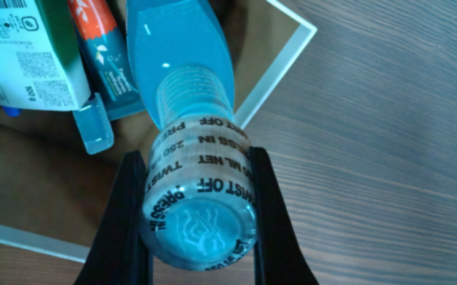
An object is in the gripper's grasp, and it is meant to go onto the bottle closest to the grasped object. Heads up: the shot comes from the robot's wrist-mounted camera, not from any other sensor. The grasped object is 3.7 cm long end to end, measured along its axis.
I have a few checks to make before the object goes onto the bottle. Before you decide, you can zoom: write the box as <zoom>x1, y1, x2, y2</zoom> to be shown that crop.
<zoom>60, 35, 310, 285</zoom>
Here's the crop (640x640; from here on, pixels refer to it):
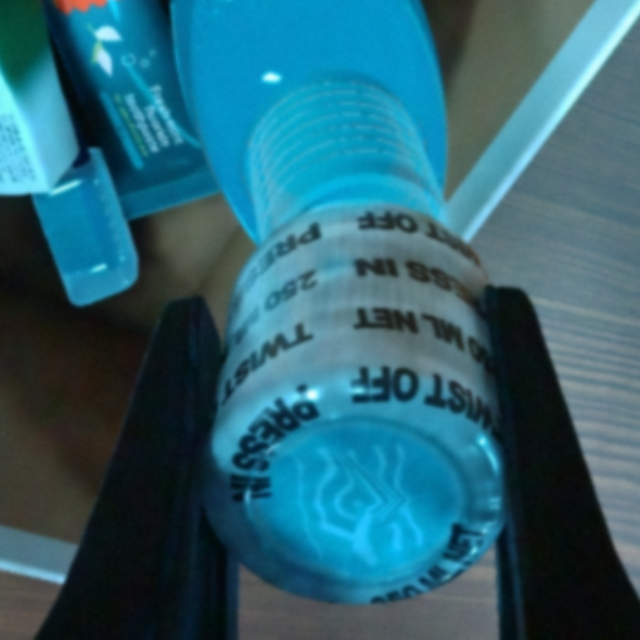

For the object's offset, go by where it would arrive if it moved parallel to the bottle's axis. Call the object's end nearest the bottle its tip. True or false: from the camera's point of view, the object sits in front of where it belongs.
False

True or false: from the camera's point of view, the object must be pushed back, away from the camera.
False

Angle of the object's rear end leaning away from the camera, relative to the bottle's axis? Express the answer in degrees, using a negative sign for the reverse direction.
-6

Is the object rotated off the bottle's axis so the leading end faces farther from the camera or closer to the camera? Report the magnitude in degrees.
Farther, 6°

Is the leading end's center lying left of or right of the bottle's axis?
Left

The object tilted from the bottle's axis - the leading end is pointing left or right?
Right
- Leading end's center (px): [364, 302]
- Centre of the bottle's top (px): [361, 253]
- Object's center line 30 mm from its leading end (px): [358, 460]
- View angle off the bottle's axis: 36°
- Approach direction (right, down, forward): [-0.20, -0.58, 0.79]
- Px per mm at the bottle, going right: 7.9
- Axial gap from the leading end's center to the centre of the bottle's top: 4.0 mm
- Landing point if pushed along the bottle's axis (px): [359, 283]
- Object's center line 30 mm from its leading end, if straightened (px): [409, 473]
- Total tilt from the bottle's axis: 11°
